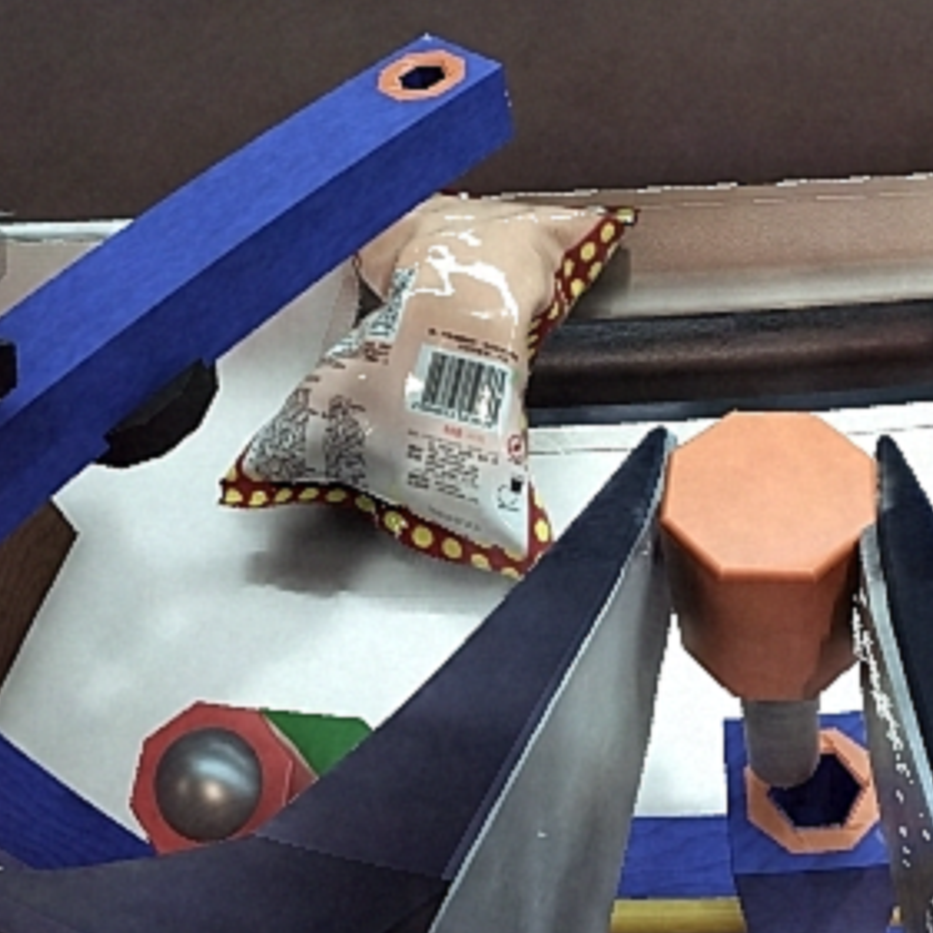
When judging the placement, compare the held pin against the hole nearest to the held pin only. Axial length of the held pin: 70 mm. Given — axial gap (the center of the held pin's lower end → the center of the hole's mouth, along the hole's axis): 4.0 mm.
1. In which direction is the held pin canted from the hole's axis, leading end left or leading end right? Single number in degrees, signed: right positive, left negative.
0.5
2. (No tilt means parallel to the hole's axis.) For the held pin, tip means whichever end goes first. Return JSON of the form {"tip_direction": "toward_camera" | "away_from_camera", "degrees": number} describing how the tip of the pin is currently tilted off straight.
{"tip_direction": "toward_camera", "degrees": 2.1}
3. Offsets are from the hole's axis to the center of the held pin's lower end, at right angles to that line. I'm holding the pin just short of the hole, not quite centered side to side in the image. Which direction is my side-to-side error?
Leftward.
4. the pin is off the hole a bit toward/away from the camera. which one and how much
away, 2.0 mm
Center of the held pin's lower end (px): x=784, y=768
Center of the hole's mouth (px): x=815, y=789
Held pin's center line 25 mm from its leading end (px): x=779, y=697
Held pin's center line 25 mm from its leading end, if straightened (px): x=781, y=703
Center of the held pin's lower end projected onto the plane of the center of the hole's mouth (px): x=784, y=777
